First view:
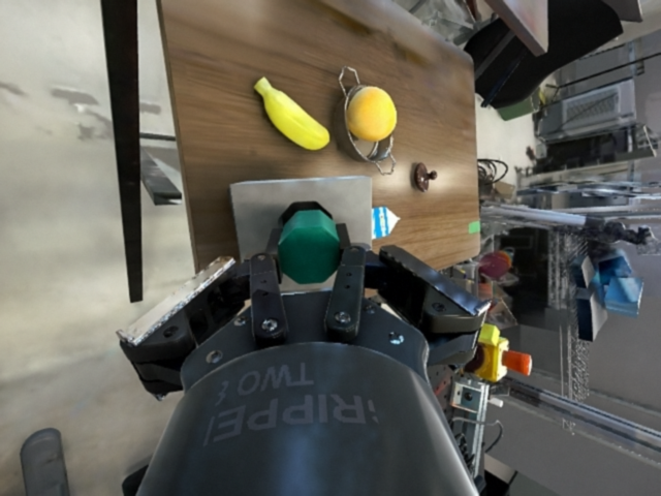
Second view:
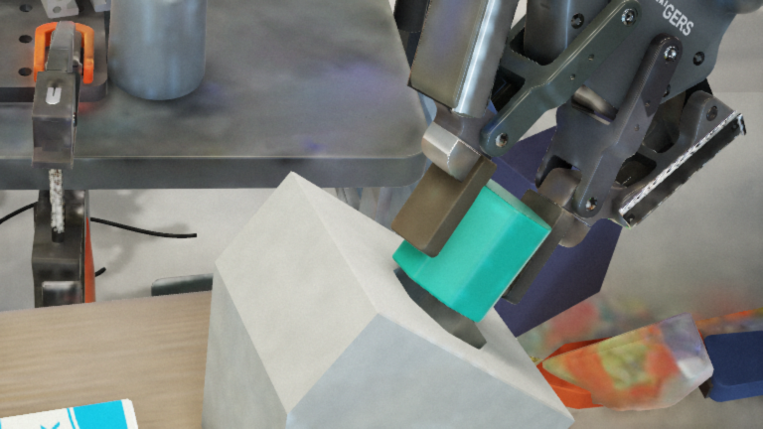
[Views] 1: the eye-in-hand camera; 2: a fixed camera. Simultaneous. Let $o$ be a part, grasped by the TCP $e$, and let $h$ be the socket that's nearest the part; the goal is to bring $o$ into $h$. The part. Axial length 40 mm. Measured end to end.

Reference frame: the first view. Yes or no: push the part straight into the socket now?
No. Swing the part's rear end 6° up in the image, pivoting on its leading end. Move the part 3.2 mm left and 4.0 mm up in the image. Then guide it straight in.

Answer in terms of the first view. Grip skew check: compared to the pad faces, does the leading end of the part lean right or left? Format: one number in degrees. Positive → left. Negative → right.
-1
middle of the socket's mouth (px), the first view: (305,228)
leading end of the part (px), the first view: (310,234)
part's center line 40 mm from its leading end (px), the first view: (309,257)
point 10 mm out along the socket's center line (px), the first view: (305,231)
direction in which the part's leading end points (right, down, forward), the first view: [-0.06, -0.39, 0.92]
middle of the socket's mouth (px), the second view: (440,306)
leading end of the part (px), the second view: (437,288)
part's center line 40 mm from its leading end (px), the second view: (507,195)
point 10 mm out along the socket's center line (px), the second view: (459,285)
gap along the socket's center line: 3.8 mm
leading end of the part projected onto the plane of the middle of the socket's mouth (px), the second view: (430,296)
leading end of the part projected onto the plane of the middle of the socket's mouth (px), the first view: (310,233)
